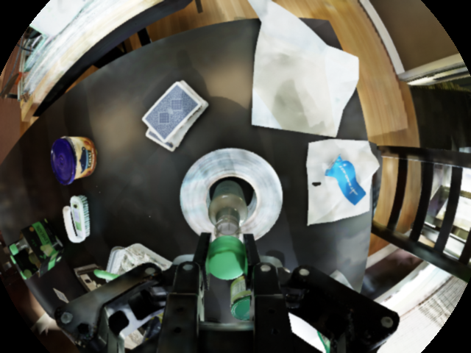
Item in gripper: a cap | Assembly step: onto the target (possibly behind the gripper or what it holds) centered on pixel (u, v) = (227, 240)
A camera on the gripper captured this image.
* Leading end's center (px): [227, 250]
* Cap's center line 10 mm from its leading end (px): [227, 258]
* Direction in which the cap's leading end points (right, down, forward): [-0.04, -0.17, 0.98]
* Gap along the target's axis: 25 mm
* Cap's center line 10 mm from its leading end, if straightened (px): [226, 258]
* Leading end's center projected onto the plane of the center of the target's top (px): [227, 234]
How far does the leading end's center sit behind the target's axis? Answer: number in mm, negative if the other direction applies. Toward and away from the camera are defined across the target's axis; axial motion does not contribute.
-6
